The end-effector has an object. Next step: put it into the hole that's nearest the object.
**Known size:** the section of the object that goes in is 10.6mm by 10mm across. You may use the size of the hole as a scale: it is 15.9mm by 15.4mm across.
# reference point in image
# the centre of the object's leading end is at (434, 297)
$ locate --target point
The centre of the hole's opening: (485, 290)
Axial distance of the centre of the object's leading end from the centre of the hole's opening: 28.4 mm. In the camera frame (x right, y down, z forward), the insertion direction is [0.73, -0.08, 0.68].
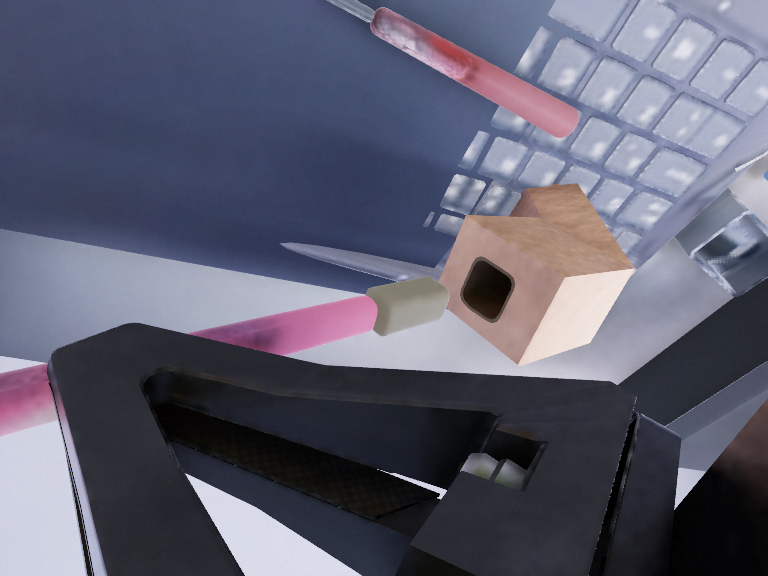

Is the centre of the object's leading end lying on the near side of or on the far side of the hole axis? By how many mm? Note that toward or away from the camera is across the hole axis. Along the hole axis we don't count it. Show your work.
Leading end at (434, 297), hole at (485, 290)
Gap along the axis ≈ 28.4 mm
Pushed straight in, it lands at (494, 289)
Its miss has a component of 8.6 px to the near side
Scale that way ≈ 2.63 px/mm
Offset = 8.6 / 2.63 = 3.3 mm
Final answer: 3.3 mm to the near side

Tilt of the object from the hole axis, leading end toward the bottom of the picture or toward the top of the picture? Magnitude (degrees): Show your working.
Leading end at (434, 297)
50 mm back along its center line: (277, 338)
If it were straight, that would be at (274, 319)
The difference has a component of 19.5 px toward the bottom of the picture
At about 4.83 px/mm, that's 19.5 / 4.83 = 4.0 mm
Its back end leans asin(4.0 / 50) = 5° that way, so its leading end points toward the top of the picture
Final answer: 5° up

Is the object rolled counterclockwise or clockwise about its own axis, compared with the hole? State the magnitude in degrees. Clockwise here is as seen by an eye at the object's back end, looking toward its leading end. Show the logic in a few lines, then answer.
Across its leading end, its midline runs from (429, 312) to (440, 281)
Matched to the hole, that would run from (428, 312) to (440, 282)
So it's rolled about 1° counterclockwise
Final answer: 1° counterclockwise
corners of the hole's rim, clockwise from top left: (478, 256), (514, 281), (493, 324), (459, 298)
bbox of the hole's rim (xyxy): [459, 256, 514, 324]
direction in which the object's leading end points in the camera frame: [0.72, -0.16, 0.68]
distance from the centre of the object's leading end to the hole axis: 3.3 mm
